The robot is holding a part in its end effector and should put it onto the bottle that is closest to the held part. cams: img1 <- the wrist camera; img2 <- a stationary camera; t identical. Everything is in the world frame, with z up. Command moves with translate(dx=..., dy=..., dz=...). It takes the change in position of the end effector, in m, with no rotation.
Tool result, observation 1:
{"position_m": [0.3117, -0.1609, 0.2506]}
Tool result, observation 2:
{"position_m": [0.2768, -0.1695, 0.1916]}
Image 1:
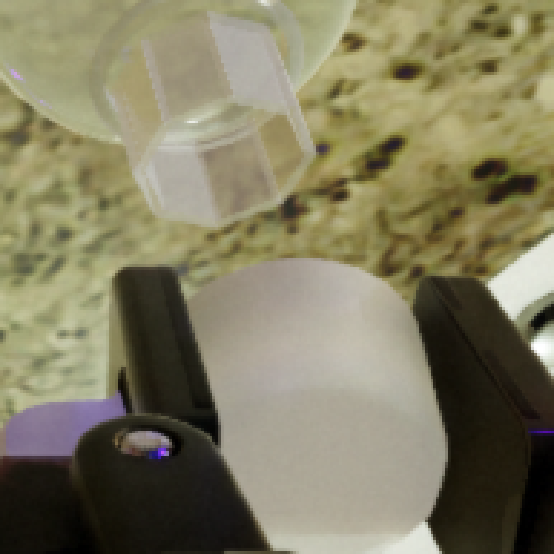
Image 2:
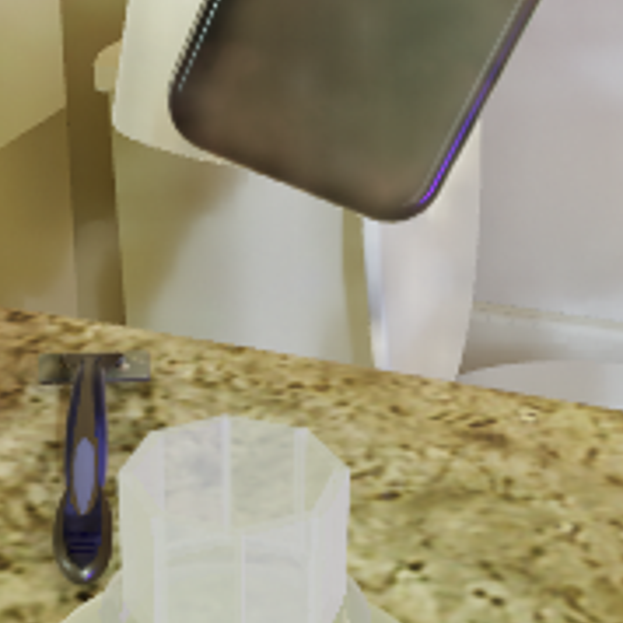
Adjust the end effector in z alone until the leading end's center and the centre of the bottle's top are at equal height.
translate(dx=0.0000, dy=0.0000, dz=-0.0338)
